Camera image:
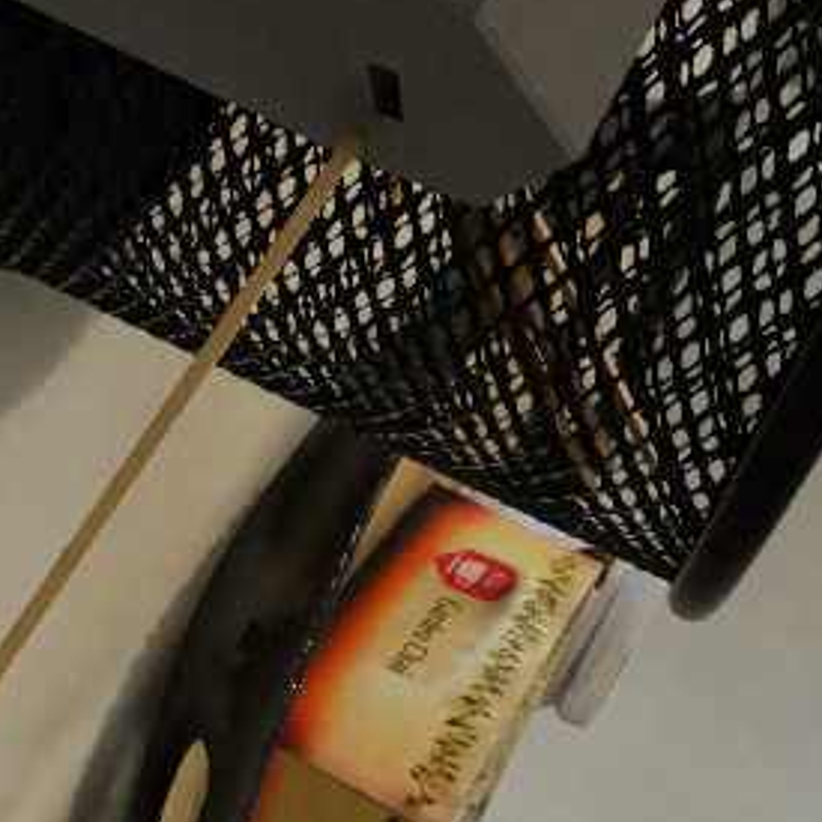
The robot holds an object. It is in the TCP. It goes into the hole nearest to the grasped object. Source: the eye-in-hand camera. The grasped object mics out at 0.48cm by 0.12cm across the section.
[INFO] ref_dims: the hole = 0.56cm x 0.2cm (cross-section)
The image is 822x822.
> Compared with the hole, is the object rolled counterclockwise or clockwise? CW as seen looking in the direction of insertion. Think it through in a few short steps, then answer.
Across its leading end, its midline runs from [357, 119] to [372, 130]
Matched to the hole, that would run from [357, 121] to [372, 128]
So it's rolled about 21° clockwise
Answer: Clockwise

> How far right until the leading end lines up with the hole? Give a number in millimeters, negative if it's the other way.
0.1

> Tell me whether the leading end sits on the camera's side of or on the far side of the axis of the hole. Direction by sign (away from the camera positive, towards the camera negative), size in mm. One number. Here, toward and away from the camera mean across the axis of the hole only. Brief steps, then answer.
Leading end at [365, 125], hole at [385, 92]
Gap along the axis ≈ 0.1 mm
Pushed straight in, it lands at [366, 123]
Its miss has a component of 36.0 px away from the camera
Scale that way ≈ 7.07 px/mm
Offset = 36.0 / 7.07 = 5.1 mm
Answer: 5.1
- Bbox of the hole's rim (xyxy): [366, 60, 404, 122]
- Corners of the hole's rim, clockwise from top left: [366, 60], [396, 72], [404, 122], [375, 111]
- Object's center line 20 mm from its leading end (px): [192, 379]
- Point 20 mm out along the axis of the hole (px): [225, 376]
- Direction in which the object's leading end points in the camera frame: [0.56, -0.83, 0.06]
